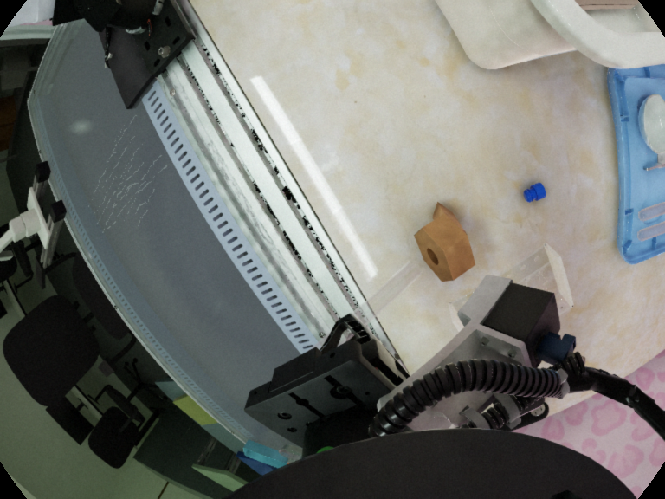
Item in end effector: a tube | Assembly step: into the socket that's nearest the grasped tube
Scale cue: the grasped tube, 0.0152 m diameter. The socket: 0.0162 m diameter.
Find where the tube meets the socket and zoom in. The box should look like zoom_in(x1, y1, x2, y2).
zoom_in(330, 200, 460, 330)
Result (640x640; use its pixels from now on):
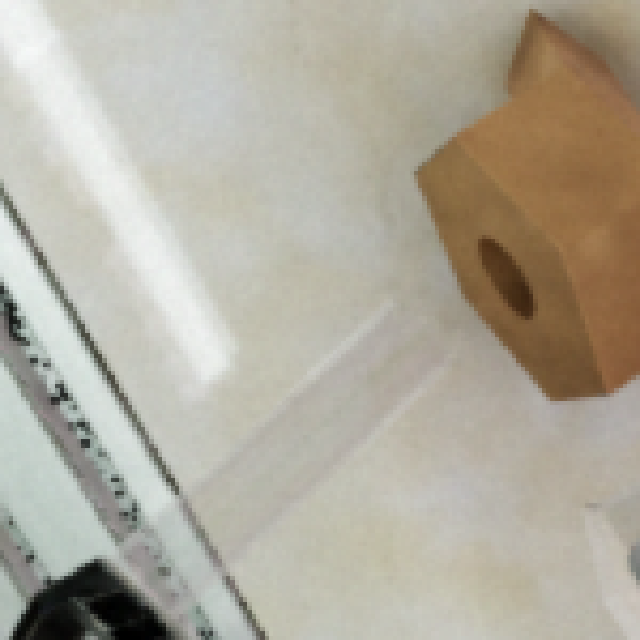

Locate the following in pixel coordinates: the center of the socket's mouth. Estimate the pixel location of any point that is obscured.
[506, 277]

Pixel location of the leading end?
[419, 333]

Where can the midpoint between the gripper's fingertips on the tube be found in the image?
[106, 616]

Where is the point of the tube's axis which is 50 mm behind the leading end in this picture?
[193, 541]

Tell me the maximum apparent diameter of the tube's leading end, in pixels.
92 px

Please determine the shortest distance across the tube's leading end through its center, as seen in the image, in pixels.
24 px

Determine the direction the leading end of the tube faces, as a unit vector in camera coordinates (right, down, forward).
[0.75, -0.65, 0.08]

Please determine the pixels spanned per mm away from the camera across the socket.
1.9

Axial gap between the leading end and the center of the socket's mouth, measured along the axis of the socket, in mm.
19.1 mm

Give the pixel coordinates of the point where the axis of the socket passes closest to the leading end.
[415, 336]

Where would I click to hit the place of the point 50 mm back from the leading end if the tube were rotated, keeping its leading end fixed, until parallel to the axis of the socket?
[158, 493]

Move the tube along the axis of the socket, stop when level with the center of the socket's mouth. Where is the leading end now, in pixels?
[511, 273]

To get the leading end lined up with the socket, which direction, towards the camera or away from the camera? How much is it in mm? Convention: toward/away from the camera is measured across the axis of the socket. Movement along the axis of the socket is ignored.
Unclear from this view: probably between 3.0 mm towards and 7.0 mm away. I'd look again from closer, or from another side.

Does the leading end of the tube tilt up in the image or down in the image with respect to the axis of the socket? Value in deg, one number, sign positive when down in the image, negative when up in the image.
-11

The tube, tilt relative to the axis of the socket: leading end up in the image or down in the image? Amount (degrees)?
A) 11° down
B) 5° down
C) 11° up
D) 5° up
C
